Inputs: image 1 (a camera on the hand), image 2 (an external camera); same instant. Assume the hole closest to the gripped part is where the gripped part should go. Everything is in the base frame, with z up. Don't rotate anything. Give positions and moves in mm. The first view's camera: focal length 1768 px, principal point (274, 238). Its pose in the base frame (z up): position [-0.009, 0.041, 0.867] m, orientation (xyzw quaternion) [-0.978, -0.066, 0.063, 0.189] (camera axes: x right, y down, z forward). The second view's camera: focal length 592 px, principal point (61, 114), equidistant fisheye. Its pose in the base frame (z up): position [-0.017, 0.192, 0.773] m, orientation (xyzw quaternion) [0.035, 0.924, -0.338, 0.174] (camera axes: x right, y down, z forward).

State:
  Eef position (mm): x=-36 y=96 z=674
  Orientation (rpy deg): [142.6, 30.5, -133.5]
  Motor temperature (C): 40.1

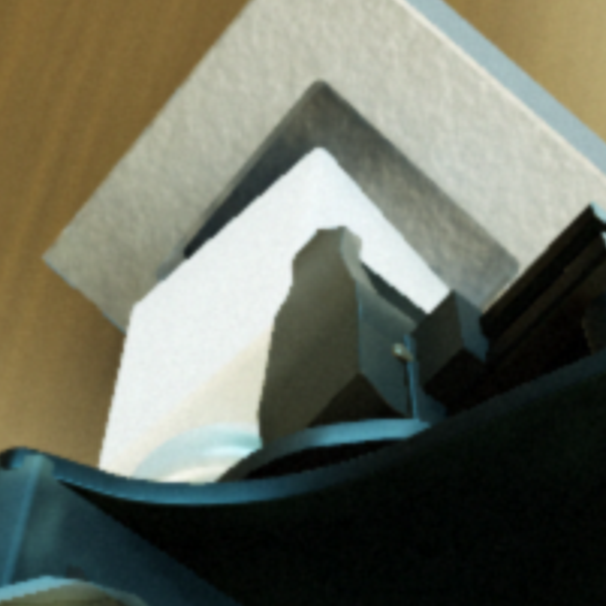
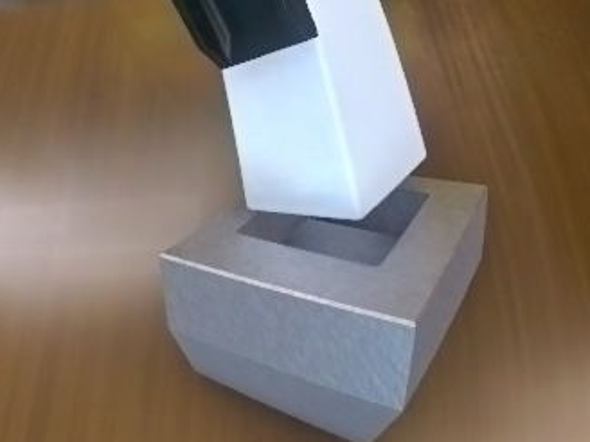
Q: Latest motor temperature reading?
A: 40.1 C
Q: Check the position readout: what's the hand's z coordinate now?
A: 674
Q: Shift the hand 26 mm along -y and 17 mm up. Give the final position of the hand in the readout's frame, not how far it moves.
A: x=-36 y=70 z=691
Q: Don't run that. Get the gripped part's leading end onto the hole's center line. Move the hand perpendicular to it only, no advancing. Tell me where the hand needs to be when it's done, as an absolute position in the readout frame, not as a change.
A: x=-34 y=101 z=678
